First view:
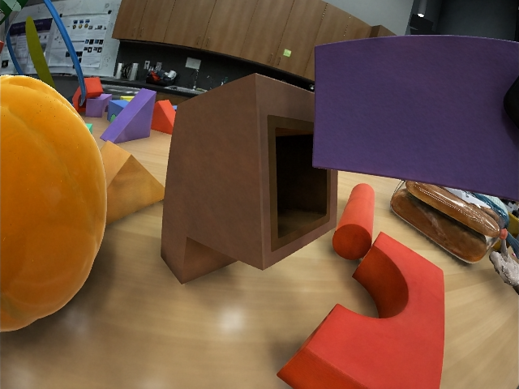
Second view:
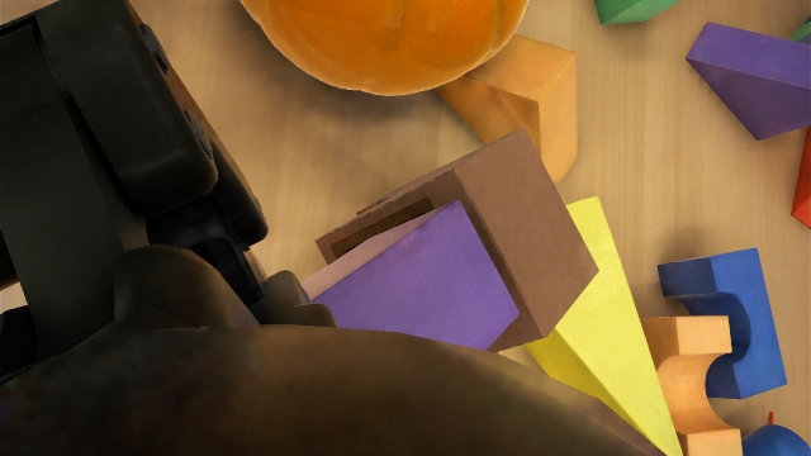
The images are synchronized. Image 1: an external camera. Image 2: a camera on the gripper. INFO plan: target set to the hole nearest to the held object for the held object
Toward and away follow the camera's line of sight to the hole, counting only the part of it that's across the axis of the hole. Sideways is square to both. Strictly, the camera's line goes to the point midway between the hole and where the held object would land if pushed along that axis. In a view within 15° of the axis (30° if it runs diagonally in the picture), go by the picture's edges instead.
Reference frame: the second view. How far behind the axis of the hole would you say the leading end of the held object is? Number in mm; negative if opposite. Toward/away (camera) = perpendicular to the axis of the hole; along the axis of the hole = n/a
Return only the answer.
-24.6

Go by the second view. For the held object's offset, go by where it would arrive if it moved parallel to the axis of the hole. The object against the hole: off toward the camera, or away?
toward the camera

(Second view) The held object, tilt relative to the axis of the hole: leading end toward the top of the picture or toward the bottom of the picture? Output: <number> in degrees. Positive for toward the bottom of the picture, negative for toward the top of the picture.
0

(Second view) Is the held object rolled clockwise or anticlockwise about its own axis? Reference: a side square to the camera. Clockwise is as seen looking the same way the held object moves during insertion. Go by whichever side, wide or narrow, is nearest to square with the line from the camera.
Clockwise

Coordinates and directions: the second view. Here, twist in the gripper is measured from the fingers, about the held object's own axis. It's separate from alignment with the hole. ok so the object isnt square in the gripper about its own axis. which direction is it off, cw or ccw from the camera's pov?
ccw

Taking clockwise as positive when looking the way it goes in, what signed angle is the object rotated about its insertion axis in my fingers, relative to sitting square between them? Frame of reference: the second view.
-2°

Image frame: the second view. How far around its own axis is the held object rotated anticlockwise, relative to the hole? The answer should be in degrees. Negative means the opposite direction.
-1

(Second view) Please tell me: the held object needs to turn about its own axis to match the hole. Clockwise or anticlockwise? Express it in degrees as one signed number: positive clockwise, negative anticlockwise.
-1

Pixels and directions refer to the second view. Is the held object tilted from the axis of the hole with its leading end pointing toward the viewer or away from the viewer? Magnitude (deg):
4 deg toward

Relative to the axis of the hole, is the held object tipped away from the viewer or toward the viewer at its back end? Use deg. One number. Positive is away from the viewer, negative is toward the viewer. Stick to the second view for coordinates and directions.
4
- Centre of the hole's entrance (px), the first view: (306, 179)
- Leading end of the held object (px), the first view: (337, 112)
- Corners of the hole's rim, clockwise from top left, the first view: (274, 127), (326, 133), (326, 215), (277, 239)
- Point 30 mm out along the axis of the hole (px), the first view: (379, 184)
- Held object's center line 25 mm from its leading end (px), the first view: (406, 115)
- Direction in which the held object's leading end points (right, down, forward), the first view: [-0.75, -0.16, 0.65]
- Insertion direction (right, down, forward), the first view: [-0.73, -0.10, 0.68]
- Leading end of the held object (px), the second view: (441, 273)
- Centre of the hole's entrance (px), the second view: (408, 282)
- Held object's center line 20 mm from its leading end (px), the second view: (403, 305)
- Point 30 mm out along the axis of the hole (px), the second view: (356, 322)
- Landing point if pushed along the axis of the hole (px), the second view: (464, 255)
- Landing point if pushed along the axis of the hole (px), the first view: (302, 116)

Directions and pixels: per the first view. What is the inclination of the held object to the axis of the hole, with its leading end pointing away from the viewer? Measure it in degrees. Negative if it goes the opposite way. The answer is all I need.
-1
